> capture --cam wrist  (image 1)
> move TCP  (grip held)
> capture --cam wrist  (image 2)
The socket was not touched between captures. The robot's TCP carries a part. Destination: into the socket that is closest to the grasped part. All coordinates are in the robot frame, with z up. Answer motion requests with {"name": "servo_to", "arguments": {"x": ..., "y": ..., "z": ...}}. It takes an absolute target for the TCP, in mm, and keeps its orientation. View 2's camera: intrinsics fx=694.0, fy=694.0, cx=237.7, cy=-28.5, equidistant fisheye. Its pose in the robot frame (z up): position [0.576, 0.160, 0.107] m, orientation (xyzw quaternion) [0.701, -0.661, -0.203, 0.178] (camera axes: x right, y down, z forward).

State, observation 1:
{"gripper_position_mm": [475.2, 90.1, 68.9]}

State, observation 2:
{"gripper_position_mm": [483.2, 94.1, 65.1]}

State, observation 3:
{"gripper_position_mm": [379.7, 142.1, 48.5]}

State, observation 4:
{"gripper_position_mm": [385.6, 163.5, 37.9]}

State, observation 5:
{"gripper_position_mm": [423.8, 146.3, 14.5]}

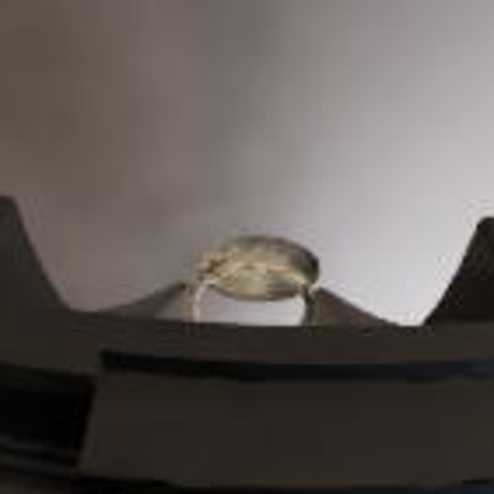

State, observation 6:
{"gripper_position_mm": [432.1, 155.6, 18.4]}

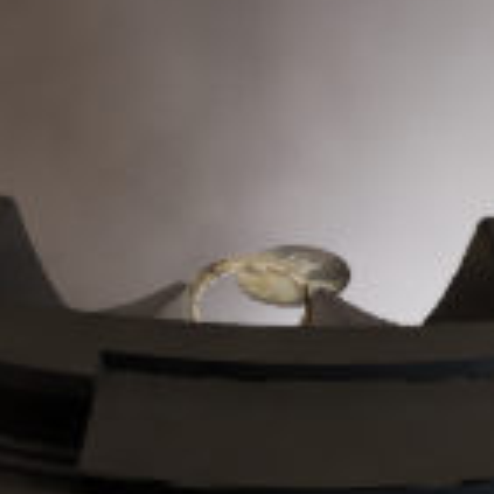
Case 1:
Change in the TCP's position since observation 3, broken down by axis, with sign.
[52.4, 13.5, -30.1]
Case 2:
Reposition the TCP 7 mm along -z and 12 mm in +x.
{"name": "servo_to", "arguments": {"x": 444.1, "y": 155.6, "z": 11.4}}
